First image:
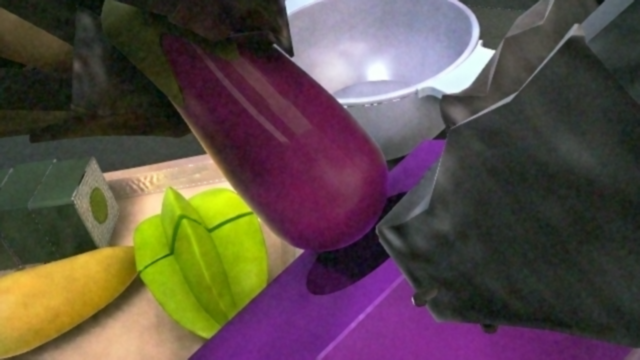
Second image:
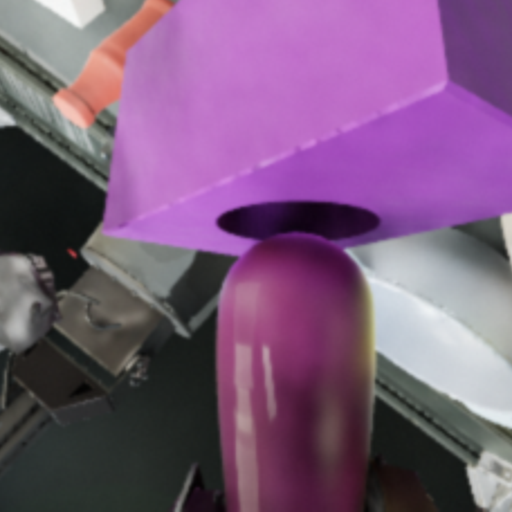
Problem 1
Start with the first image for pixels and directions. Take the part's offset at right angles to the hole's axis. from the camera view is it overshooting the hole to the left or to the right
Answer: to the right
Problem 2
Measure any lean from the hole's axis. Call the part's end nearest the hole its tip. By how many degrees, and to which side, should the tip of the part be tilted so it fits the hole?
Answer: 3° to the left
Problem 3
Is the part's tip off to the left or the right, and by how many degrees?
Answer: The right, 3°
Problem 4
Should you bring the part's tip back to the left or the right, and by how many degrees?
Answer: The left, 3°
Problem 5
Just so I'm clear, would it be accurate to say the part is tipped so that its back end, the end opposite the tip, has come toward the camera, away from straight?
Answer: Yes
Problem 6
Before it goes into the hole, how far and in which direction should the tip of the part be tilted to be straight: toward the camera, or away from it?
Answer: 5° toward the camera
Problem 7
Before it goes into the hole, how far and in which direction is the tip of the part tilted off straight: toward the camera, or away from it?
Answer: 5° away from the camera
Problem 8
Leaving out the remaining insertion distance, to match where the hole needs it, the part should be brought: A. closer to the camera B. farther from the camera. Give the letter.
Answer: A
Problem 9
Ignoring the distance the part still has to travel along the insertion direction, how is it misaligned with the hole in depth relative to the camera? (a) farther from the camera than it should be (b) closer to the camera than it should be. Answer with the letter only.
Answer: a
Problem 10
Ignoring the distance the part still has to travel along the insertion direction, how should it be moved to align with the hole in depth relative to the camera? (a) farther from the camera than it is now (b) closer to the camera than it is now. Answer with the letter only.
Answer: b
